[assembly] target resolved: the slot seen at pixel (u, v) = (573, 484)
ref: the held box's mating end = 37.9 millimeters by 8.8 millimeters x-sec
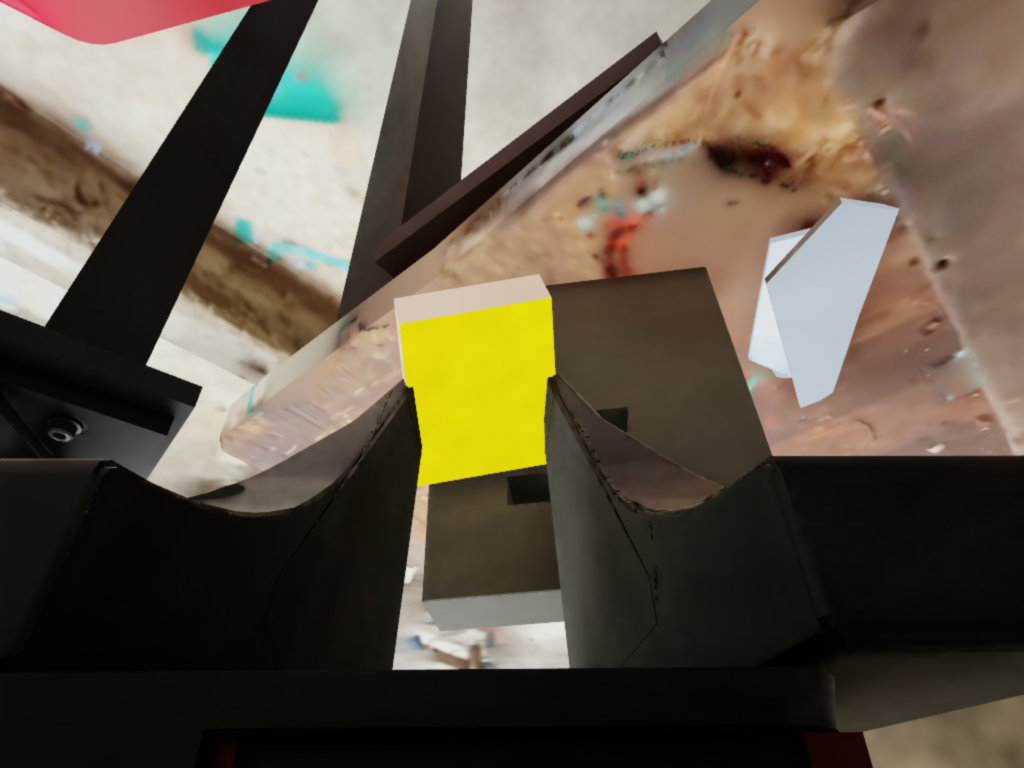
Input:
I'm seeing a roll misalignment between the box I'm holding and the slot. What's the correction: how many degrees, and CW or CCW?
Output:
13° CW
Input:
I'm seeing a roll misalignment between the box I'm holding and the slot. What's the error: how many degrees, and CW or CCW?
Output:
13° CCW
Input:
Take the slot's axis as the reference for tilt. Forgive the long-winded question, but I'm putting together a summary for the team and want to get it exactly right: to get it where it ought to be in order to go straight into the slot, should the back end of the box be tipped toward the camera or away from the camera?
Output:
Toward
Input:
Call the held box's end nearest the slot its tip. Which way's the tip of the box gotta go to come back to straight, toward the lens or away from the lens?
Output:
Away
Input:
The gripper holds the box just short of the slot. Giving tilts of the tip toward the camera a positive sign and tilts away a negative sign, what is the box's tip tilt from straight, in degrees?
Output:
+6°
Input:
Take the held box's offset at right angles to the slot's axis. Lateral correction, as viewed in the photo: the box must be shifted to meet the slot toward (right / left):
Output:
Right
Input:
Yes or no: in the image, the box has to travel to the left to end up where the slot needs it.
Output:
No
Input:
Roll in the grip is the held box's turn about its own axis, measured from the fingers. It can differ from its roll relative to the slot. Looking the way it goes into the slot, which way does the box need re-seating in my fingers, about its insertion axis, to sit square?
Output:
Clockwise
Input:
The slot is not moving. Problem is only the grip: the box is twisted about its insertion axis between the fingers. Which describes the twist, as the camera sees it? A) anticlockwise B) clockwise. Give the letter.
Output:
A
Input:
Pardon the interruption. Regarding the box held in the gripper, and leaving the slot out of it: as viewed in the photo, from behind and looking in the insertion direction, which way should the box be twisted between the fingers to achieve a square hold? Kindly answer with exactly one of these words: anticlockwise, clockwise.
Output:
clockwise
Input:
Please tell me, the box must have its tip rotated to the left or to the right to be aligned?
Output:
To the right.
